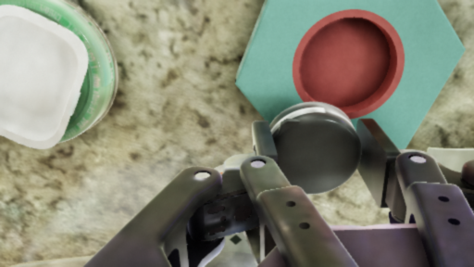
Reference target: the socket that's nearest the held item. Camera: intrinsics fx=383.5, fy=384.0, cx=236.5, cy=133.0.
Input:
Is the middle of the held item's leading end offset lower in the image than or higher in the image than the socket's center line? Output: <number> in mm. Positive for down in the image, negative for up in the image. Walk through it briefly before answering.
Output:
Leading end at x=309, y=141, socket at x=347, y=67
Gap along the axis ≈ 9.2 mm
Pushed straight in, it lands at x=306, y=133
Its miss has a component of 66.5 px down in the image
Scale that way ≈ 2.11 px/mm
Offset = 66.5 / 2.11 = 31.5 mm
=> 31.5
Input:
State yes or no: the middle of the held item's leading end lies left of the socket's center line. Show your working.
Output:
Leading end at x=309, y=141, socket at x=347, y=67
Gap along the axis ≈ 9.2 mm
Pushed straight in, it lands at x=306, y=133
Its miss has a component of 35.6 px left
Scale that way ≈ 2.2 px/mm
Offset = 35.6 / 2.2 = 16.2 mm
=> Yes
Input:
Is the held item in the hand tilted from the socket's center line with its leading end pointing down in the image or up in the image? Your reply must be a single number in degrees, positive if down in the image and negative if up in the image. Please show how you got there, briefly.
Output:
Leading end at x=309, y=141
10 mm back along its center line: x=312, y=153
If it were straight, that would be at x=312, y=150
The difference has a component of 3.3 px down in the image
At about 2.14 px/mm, that's 3.3 / 2.14 = 1.5 mm
Its back end leans asin(1.5 / 10) = 9° that way, so its leading end points up in the image
=> -9
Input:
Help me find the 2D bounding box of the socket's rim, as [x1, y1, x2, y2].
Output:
[299, 17, 397, 113]
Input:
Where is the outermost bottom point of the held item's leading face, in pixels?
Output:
x=305, y=176
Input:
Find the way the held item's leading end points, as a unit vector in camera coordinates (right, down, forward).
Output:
[0.01, -0.51, 0.86]
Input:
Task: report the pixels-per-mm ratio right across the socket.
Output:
2.3
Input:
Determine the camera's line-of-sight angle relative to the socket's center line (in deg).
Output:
19
